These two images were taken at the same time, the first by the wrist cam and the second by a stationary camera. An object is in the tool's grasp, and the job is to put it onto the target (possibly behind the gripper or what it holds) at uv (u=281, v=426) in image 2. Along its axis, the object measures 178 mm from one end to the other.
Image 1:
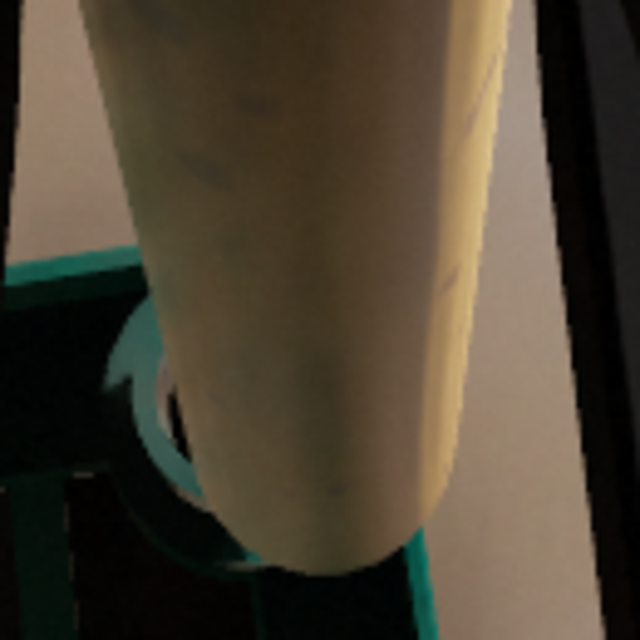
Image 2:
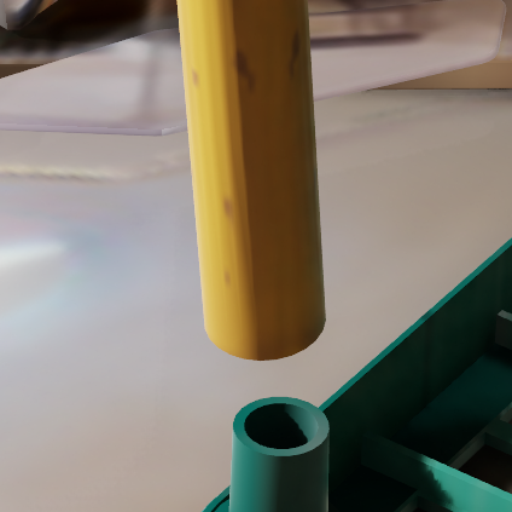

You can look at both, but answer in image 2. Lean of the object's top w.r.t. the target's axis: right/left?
left

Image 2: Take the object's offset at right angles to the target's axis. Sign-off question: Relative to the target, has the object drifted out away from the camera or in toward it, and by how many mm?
Out away from the camera, 7.1 mm

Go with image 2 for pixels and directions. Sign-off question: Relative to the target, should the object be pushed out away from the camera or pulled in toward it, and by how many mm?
In toward the camera, 7.1 mm

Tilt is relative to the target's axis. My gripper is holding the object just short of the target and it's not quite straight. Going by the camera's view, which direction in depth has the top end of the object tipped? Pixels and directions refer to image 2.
Toward the camera

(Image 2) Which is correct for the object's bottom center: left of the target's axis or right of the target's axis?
left

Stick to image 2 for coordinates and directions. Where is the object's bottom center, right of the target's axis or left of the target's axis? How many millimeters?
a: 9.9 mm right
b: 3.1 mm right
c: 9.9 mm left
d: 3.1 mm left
d
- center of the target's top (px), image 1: [231, 389]
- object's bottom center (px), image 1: [322, 423]
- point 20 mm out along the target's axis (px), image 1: [223, 370]
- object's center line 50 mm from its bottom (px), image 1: [312, 266]
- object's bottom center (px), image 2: [265, 319]
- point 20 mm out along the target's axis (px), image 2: [284, 326]
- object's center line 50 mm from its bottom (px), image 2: [247, 73]
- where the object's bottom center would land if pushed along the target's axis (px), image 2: [263, 398]
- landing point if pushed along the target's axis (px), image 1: [322, 435]

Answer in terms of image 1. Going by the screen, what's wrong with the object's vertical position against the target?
It's low

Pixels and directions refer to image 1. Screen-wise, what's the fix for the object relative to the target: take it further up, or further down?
Take it further up on the screen.
